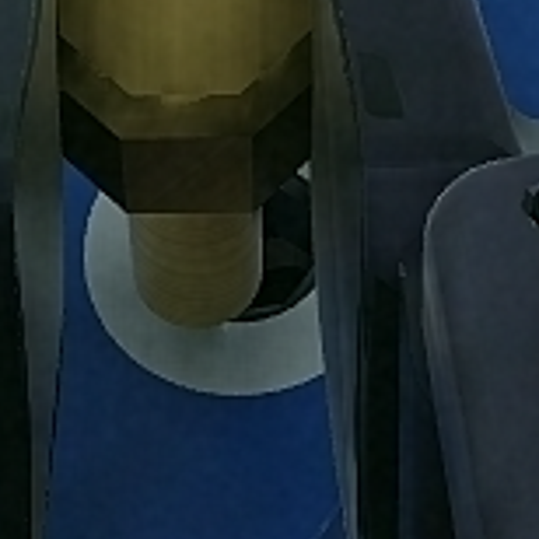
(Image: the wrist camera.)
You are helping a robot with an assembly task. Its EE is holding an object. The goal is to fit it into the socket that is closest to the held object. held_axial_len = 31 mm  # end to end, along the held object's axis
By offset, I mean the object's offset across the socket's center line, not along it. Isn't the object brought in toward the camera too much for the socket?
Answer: Yes
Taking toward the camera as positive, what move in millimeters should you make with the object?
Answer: -3.7 mm
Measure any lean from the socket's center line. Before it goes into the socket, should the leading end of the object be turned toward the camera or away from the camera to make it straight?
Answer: toward
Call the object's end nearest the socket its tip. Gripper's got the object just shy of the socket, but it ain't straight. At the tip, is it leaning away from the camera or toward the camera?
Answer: Away
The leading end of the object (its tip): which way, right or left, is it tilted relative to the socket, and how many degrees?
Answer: Left, 7°
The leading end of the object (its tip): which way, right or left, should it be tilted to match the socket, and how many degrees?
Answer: Right, 7°
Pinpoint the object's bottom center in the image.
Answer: (197, 283)
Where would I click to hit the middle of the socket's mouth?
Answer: (243, 238)
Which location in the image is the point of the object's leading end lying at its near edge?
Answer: (213, 339)
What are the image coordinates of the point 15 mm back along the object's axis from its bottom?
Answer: (191, 152)
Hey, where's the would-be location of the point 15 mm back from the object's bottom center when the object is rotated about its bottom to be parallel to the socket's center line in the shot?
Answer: (156, 151)
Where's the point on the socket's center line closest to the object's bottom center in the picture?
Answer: (237, 216)
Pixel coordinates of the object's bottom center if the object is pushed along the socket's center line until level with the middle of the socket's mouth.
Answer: (204, 305)
